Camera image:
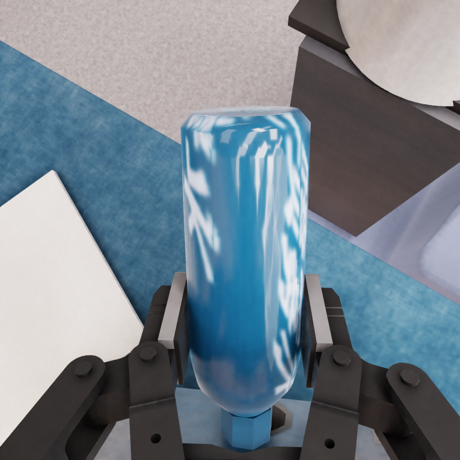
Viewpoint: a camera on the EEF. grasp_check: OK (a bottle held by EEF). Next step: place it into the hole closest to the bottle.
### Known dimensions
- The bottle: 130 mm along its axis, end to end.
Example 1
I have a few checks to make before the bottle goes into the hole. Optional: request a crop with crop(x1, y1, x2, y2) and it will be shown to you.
crop(100, 200, 360, 460)
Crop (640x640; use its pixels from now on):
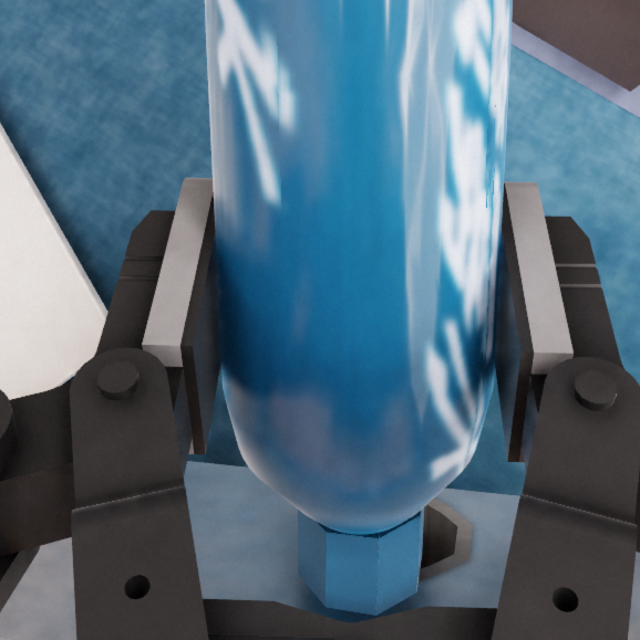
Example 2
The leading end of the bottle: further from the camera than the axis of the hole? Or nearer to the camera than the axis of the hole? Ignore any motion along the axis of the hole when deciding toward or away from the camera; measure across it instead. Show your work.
Leading end at [360, 564], hole at [396, 533]
Gap along the axis ≈ 3.4 mm
Pushed straight in, it lands at [360, 583]
Its miss has a component of 51.3 px nearer to the camera
Scale that way ≈ 3.33 px/mm
Offset = 51.3 / 3.33 = 15.4 mm
Final answer: Nearer
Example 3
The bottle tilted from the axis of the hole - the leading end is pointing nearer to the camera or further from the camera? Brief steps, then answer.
If it were straight, the bottle would be seen about 57° from end-on
It's seen about 45° from end-on
Its rear end leans 57 - 45 = 12° nearer to the camera, so its leading end points further from the camera
Final answer: Further
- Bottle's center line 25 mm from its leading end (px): [360, 445]
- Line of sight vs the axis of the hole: 58 degrees
